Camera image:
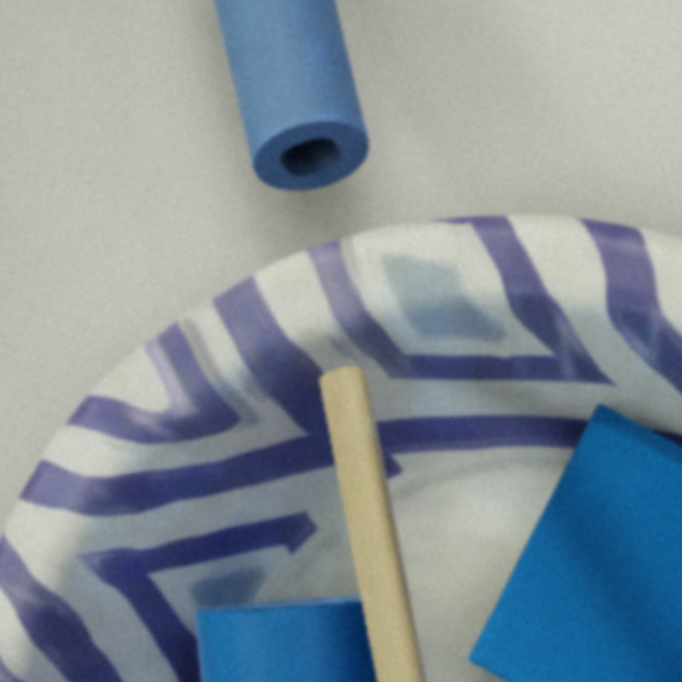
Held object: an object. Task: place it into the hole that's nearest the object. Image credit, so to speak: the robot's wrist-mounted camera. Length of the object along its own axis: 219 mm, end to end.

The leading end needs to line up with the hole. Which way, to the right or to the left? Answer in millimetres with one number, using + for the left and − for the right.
-2
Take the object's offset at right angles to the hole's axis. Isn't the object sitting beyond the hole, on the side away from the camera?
No
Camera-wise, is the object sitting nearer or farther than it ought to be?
nearer
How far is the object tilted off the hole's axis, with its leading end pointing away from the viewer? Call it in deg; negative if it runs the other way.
6
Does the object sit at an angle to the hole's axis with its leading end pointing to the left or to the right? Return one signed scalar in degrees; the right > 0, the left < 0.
2
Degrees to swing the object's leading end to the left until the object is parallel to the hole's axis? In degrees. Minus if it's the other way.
2
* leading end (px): (342, 377)
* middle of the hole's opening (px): (311, 157)
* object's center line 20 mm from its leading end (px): (373, 535)
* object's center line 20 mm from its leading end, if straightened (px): (381, 539)
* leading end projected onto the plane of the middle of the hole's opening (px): (284, 129)
